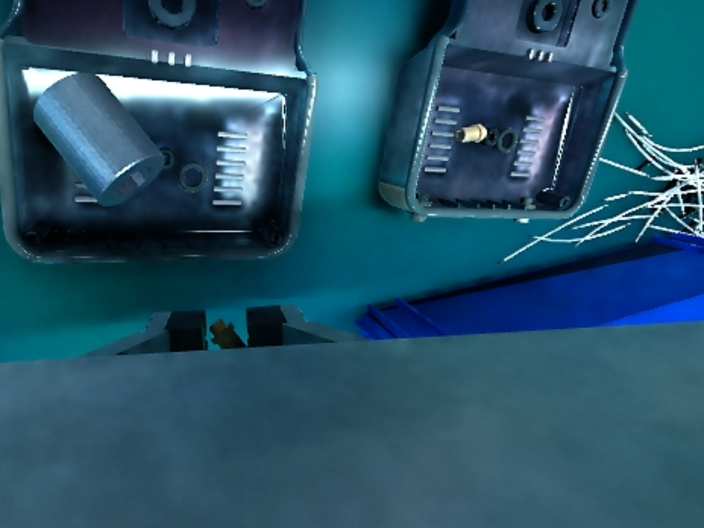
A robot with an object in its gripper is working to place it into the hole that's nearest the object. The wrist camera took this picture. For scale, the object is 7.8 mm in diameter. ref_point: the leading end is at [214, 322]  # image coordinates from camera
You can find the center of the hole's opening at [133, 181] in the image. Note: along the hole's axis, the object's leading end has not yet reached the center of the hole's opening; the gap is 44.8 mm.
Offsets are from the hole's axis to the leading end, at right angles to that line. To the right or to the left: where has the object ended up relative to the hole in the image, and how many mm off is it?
To the left, 6.9 mm

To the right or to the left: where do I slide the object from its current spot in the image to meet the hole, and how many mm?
To the right, 6.9 mm

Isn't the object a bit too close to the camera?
No

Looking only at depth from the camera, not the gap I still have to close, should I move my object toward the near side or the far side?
Toward the near side.
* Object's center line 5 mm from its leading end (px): [225, 336]
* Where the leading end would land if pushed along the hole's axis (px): [121, 204]
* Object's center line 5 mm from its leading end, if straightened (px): [225, 336]
